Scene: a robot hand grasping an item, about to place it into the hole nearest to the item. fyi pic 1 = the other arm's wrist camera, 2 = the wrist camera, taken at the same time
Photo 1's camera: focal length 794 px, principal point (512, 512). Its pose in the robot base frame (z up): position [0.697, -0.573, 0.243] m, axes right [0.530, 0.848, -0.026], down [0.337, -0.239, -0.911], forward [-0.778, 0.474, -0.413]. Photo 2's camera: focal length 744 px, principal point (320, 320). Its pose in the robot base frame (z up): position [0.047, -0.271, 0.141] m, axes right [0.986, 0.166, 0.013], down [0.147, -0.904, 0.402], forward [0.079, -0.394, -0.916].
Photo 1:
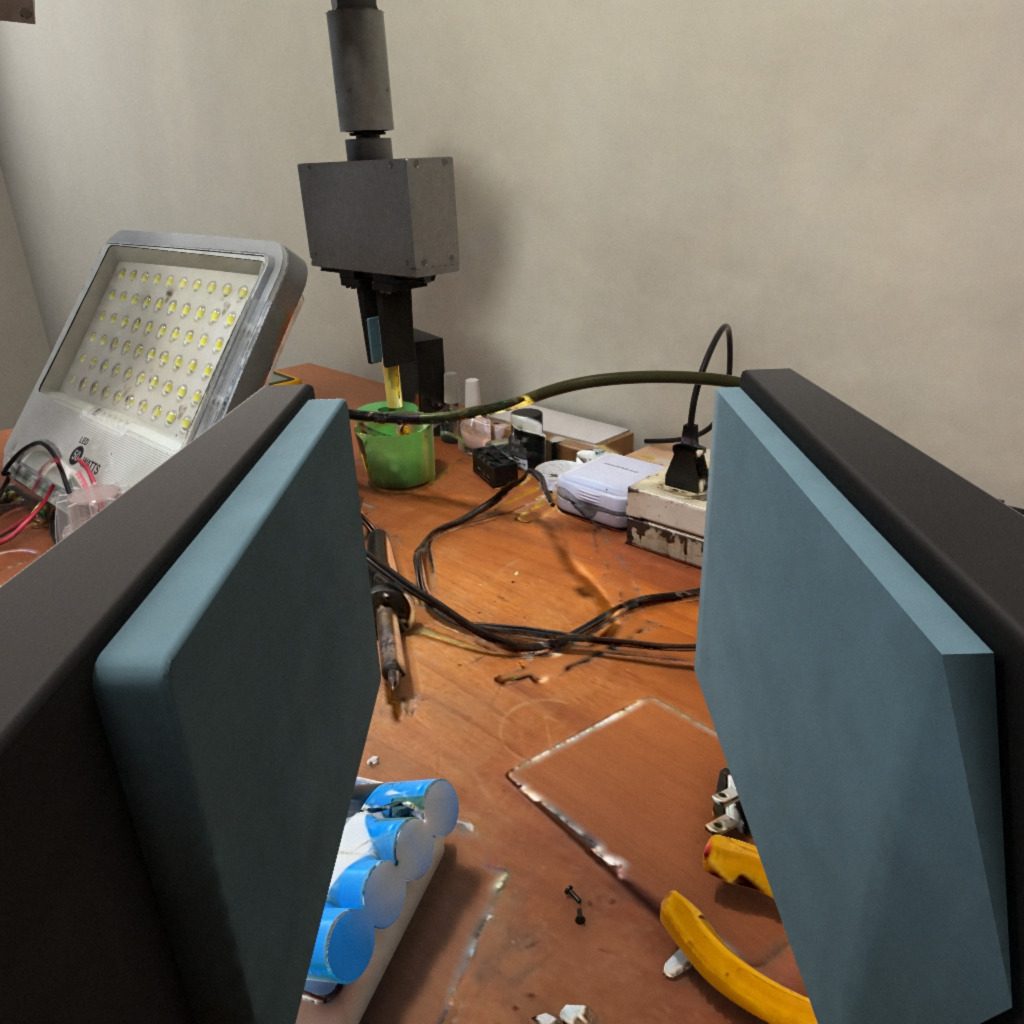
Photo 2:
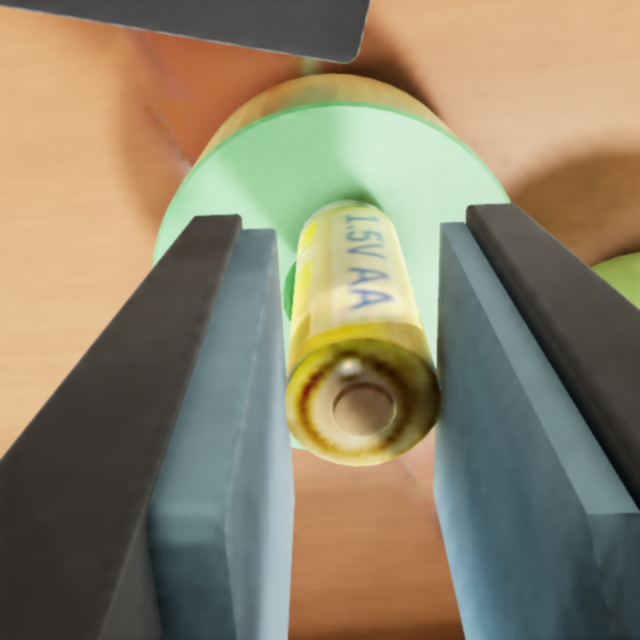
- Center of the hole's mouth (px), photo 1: (386, 409)
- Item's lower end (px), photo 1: (394, 406)
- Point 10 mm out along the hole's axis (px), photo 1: (385, 398)
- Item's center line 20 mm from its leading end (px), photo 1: (392, 384)
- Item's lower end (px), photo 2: (348, 246)
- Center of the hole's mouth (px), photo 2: (339, 295)
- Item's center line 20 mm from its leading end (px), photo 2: (353, 301)
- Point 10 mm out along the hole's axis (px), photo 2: (342, 323)
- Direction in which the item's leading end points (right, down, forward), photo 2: [0.00, -0.41, 0.91]
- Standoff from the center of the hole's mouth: 1 mm
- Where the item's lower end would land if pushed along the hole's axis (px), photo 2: (347, 243)
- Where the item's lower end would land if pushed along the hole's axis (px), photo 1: (395, 407)

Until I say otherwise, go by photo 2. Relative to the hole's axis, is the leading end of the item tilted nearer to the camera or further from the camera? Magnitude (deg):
Nearer, 1 degree

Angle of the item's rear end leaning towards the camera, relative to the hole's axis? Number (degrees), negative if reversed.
-1

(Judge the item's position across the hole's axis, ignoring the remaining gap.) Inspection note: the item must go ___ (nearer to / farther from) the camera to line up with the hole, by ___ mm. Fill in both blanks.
Farther from, 8 mm

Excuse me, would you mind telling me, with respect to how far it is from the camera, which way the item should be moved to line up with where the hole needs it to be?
Farther from the camera

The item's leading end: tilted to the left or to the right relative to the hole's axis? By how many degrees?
Right, 1 degree

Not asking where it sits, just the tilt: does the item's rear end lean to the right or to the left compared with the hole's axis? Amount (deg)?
Left, 1 degree
